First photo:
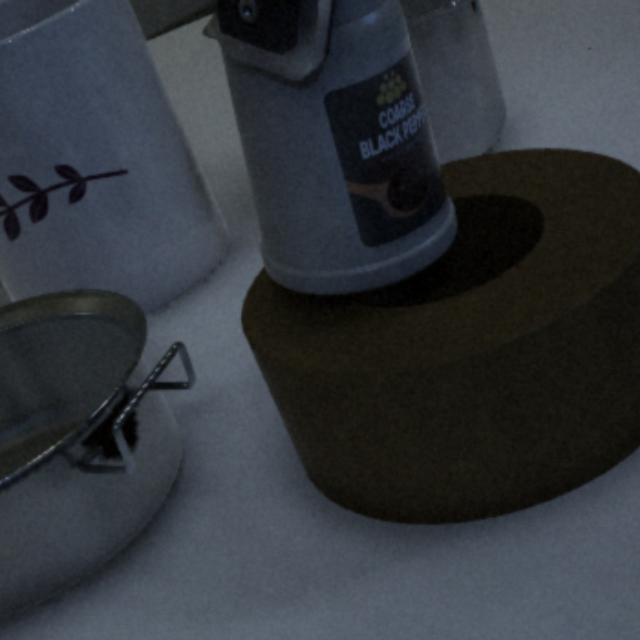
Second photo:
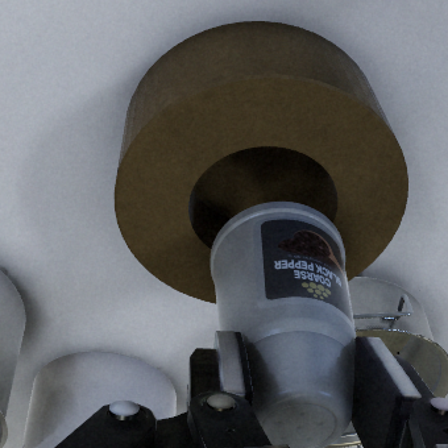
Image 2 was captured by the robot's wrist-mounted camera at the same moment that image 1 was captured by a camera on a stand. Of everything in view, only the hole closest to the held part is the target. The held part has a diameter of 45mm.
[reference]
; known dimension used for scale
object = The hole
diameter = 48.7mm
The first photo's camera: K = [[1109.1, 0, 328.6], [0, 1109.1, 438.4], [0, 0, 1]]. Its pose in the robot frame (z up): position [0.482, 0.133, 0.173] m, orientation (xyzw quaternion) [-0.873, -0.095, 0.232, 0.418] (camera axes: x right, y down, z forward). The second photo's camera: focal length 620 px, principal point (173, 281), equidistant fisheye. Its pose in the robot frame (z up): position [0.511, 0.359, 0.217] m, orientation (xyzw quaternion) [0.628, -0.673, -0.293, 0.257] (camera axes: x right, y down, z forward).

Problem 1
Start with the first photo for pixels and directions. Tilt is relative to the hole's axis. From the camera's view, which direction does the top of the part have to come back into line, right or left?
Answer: Left

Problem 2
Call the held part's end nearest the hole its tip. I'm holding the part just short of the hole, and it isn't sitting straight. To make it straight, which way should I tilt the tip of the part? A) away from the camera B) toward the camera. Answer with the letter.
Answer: B

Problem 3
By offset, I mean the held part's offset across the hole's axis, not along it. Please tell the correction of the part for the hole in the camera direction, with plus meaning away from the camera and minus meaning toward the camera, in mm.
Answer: -4 mm

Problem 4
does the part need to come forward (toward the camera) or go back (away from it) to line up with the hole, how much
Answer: forward, 4 mm

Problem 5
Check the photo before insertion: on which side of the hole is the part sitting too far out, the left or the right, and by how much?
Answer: The left, 17 mm

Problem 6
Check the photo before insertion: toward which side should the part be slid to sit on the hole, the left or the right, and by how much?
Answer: The right, 17 mm

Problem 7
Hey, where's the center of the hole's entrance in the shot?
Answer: (438, 247)

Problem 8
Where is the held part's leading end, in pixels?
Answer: (360, 246)

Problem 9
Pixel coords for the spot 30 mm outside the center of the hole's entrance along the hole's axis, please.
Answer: (400, 125)

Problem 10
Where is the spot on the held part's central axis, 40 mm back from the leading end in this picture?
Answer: (323, 76)

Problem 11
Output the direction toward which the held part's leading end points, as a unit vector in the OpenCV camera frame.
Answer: [0.21, 0.78, 0.59]

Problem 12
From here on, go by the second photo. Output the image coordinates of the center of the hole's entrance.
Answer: (263, 209)

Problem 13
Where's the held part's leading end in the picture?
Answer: (277, 256)

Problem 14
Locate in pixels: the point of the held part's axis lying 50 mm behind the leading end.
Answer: (291, 365)

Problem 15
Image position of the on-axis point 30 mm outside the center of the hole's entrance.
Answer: (272, 275)

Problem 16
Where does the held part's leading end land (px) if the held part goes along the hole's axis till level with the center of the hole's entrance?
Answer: (275, 246)

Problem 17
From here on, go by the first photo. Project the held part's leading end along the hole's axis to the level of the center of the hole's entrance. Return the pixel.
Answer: (367, 265)

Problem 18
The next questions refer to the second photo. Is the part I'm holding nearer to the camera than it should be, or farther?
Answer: It's farther than it should be.

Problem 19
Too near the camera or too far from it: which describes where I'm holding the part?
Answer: Too far from it.
